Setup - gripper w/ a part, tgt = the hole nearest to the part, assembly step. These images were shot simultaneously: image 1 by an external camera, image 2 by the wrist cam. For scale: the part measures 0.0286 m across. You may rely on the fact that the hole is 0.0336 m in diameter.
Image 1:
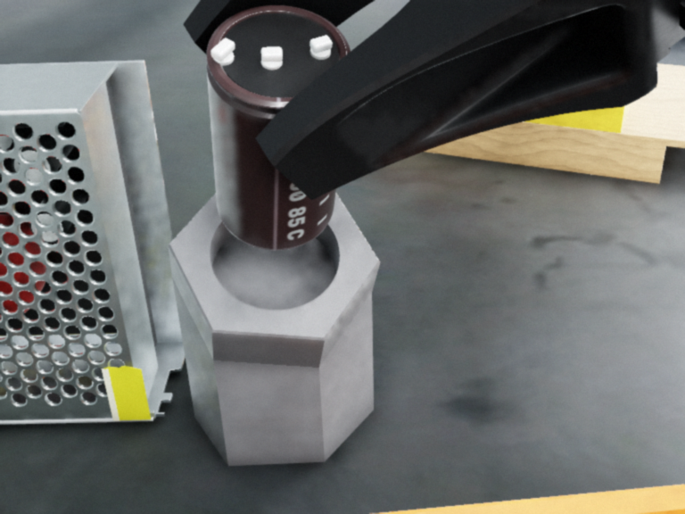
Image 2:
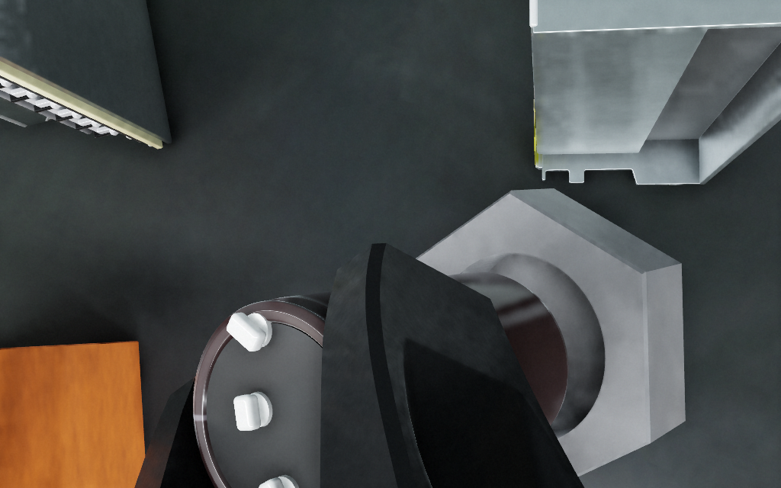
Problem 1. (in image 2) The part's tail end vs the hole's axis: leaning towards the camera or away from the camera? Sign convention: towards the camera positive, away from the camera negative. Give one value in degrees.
1

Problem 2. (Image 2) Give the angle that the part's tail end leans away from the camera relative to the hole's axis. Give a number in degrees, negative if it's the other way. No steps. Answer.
-1

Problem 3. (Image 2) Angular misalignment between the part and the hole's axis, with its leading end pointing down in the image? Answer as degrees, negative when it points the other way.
1

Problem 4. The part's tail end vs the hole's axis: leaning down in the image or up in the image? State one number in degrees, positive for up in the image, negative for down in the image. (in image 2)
1

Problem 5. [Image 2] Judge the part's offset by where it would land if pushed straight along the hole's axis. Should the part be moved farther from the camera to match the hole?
Yes

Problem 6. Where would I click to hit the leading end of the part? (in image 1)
[275, 204]

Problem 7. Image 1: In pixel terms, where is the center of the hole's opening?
[275, 252]

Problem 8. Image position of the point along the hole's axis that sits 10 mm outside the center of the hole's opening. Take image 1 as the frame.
[276, 231]

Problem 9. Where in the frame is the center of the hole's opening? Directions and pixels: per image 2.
[514, 348]

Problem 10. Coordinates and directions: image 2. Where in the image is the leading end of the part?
[488, 361]

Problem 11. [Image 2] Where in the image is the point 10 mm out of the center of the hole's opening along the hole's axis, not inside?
[485, 358]

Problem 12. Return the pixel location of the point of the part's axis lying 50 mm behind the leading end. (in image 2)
[273, 423]

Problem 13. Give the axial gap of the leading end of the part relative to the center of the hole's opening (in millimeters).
15.8 mm

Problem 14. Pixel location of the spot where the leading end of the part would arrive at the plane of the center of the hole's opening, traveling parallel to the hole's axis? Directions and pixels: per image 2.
[535, 345]

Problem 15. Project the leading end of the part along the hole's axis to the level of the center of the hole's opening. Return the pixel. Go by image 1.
[273, 239]

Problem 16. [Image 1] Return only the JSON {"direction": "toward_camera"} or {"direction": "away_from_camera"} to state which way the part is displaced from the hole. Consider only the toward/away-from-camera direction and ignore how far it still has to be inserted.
{"direction": "away_from_camera"}

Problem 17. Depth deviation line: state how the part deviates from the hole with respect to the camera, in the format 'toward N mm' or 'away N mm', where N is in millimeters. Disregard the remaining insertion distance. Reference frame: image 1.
away 4.1 mm

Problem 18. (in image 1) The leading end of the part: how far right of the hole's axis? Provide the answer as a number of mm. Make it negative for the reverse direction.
-0.8

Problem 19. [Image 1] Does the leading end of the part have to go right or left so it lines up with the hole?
Right

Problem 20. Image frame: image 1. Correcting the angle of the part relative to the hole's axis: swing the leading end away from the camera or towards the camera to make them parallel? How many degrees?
Away, 1°
